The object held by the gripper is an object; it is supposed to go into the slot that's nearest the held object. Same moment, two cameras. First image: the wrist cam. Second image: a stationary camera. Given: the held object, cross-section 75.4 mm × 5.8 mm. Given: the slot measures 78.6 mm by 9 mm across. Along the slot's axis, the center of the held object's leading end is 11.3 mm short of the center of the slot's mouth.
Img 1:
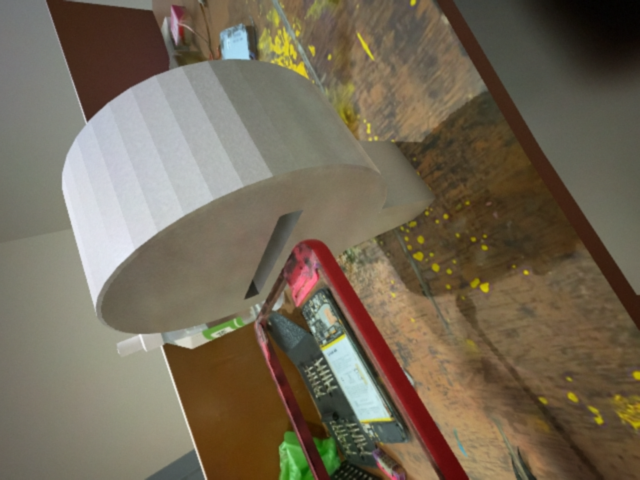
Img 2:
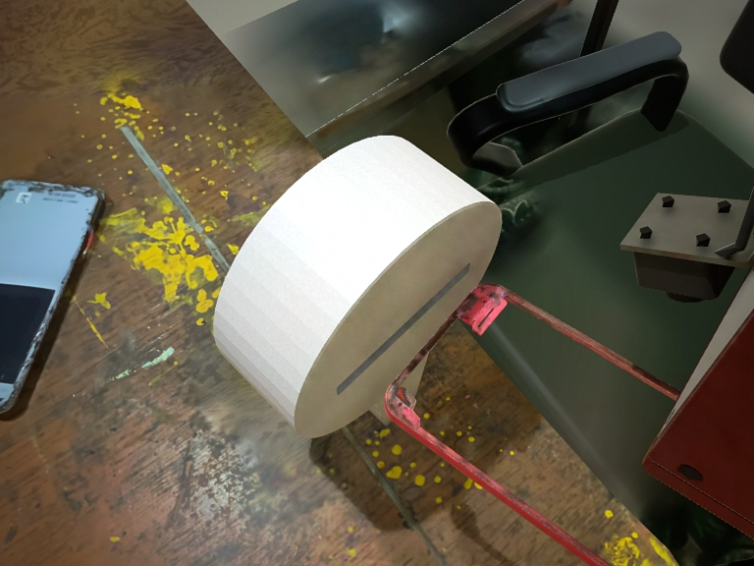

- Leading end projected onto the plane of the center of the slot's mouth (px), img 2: (411, 320)
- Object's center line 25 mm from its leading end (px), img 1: (304, 343)

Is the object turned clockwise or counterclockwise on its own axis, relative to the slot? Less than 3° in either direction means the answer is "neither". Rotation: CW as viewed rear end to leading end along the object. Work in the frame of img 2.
Clockwise
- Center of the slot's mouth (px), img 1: (266, 264)
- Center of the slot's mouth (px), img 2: (406, 326)
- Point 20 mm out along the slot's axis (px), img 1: (287, 306)
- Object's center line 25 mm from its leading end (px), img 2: (485, 372)

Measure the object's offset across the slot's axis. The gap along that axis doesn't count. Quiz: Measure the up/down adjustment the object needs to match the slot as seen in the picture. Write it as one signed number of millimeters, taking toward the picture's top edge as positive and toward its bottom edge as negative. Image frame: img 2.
-3.2 mm

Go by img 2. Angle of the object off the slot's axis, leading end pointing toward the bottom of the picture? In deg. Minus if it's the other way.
7

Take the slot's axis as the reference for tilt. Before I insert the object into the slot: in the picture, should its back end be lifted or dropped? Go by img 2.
Dropped
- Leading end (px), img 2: (432, 337)
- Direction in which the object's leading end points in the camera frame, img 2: [-0.78, -0.50, 0.37]
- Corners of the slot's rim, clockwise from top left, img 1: (280, 215), (303, 209), (259, 294), (243, 300)
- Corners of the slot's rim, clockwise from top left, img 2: (335, 388), (470, 261), (468, 272), (337, 396)
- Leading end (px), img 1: (276, 286)
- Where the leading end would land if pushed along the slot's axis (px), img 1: (265, 263)
